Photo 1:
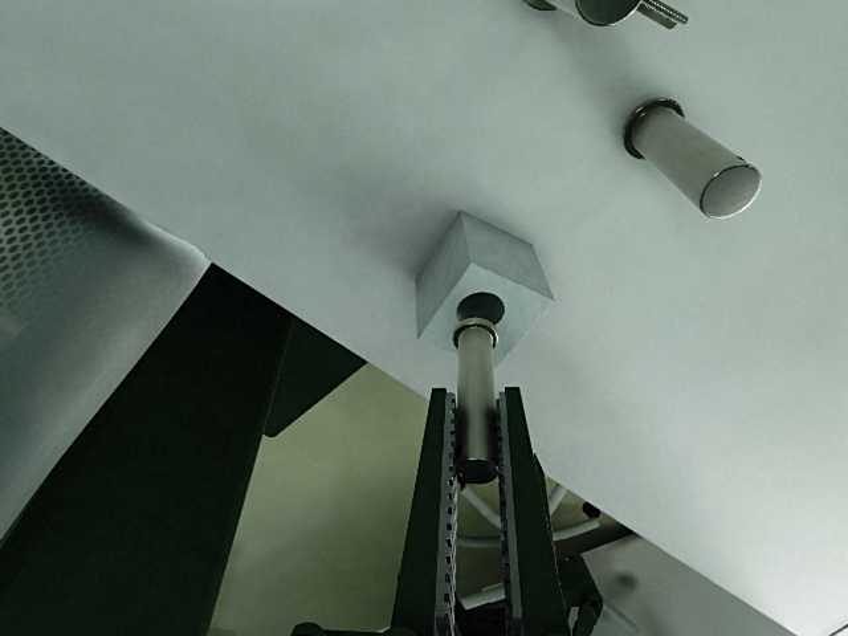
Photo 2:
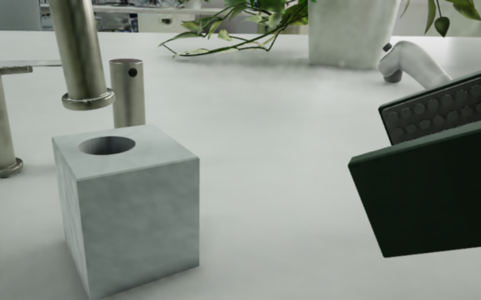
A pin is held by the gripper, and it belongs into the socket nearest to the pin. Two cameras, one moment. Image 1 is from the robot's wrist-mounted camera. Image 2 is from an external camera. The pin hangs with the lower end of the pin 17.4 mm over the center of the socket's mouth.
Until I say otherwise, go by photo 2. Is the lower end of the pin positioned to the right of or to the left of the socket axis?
Left
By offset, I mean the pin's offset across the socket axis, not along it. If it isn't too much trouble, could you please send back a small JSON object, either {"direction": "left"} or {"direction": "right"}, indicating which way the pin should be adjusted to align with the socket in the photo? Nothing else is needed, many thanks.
{"direction": "right"}
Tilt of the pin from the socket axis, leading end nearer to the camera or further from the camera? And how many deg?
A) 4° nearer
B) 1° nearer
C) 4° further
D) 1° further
C
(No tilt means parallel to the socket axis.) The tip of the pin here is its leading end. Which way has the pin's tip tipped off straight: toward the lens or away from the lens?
Away from the lens, by 4°.
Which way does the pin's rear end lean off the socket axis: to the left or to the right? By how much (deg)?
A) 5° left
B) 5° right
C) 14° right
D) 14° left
A
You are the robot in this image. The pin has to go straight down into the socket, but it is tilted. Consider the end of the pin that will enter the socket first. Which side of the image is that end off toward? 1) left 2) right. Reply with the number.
2
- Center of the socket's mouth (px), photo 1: (480, 311)
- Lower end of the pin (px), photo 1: (475, 334)
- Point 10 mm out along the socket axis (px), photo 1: (483, 326)
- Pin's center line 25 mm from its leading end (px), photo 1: (475, 379)
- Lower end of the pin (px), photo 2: (89, 102)
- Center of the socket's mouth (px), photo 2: (107, 145)
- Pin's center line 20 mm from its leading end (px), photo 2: (79, 47)
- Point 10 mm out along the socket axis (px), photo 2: (105, 120)
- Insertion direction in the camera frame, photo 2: [-0.04, 0.94, 0.35]
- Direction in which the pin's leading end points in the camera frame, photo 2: [0.02, 0.90, 0.43]
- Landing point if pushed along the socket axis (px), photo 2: (94, 147)
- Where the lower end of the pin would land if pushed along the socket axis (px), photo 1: (470, 308)
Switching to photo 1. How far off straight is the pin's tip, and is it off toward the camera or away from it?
2°, away from the camera
